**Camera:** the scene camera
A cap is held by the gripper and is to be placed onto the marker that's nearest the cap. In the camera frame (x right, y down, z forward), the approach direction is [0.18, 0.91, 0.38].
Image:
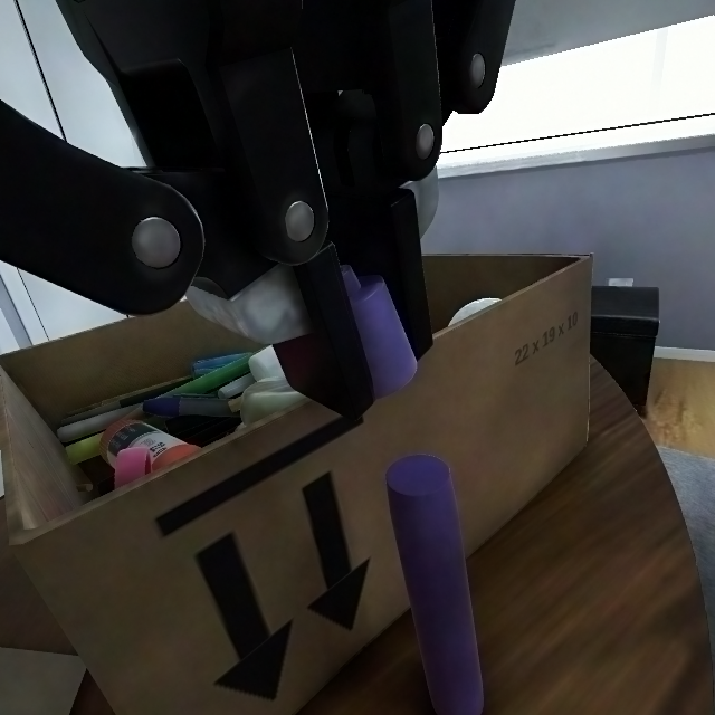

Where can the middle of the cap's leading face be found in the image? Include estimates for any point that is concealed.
[384, 378]
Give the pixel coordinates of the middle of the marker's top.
[417, 473]
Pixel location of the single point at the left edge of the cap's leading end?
[351, 392]
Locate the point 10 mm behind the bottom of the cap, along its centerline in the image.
[365, 341]
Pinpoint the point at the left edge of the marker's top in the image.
[384, 477]
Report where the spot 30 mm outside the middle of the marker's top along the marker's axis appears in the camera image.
[399, 360]
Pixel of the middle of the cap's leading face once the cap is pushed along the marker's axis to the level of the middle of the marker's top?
[401, 475]
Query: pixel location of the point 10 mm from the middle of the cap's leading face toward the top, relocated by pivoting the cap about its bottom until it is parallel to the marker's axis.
[377, 336]
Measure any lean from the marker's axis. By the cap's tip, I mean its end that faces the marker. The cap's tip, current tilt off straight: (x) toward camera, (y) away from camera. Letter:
y
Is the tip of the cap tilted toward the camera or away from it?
away
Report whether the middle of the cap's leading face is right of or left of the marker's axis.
left
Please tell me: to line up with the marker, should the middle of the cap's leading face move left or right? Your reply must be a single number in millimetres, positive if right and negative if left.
3.9
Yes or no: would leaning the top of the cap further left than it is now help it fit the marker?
no
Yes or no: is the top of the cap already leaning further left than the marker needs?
yes
